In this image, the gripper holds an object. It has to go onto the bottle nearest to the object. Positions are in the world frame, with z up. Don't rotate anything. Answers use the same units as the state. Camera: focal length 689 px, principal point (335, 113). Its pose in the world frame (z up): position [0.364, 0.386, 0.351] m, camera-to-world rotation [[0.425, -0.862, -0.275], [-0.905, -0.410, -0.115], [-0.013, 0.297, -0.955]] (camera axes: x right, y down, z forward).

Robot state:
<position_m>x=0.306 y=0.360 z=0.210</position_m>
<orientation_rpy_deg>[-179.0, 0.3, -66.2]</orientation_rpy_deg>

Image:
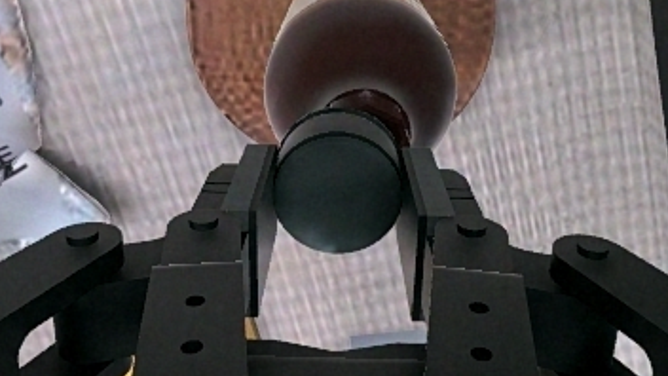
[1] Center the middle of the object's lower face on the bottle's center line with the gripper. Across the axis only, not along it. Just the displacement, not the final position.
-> x=0.004 y=-0.005 z=0.000
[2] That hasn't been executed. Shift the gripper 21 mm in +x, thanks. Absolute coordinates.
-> x=0.327 y=0.360 z=0.210
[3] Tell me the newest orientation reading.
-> [-179.0, 0.3, -66.2]
